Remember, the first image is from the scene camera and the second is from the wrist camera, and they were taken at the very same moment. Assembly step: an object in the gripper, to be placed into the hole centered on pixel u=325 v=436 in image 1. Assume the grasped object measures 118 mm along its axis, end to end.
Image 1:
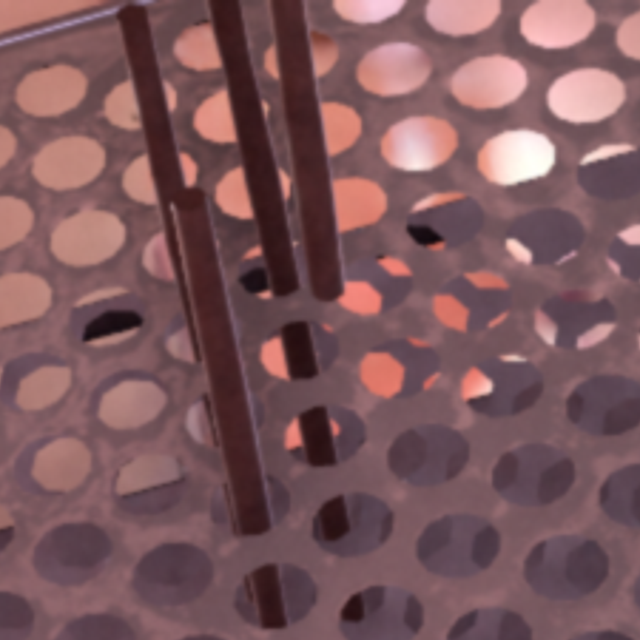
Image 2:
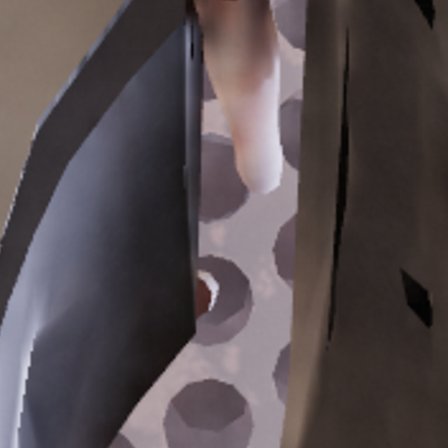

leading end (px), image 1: (328, 289)
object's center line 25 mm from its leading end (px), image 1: (299, 84)
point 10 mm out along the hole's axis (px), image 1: (312, 370)
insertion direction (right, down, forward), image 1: [0.21, 0.61, 0.76]
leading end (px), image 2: (261, 174)
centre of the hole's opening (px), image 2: (209, 178)
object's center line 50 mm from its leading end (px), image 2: (252, 116)
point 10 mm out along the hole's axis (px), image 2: (209, 177)
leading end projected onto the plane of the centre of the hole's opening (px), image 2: (257, 175)
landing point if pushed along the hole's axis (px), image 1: (359, 455)

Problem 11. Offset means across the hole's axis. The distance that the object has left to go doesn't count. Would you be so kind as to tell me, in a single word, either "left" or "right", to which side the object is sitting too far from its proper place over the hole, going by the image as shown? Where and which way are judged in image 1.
right

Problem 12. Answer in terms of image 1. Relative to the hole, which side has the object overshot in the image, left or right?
Right

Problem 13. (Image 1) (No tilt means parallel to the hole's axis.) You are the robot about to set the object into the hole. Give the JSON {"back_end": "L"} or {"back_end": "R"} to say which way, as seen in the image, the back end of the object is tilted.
{"back_end": "R"}

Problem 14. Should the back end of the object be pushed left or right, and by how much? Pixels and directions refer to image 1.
Left, 2.0°

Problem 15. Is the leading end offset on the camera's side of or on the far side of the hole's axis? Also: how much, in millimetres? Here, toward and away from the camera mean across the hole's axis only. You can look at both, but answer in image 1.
camera's side, 3.2 mm

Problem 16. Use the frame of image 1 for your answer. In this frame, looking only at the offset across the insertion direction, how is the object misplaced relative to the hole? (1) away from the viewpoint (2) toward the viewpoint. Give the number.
2

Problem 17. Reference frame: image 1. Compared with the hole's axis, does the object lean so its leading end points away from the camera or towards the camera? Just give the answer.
towards

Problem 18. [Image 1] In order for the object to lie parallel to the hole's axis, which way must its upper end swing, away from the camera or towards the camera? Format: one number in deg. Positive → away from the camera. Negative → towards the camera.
-3.7
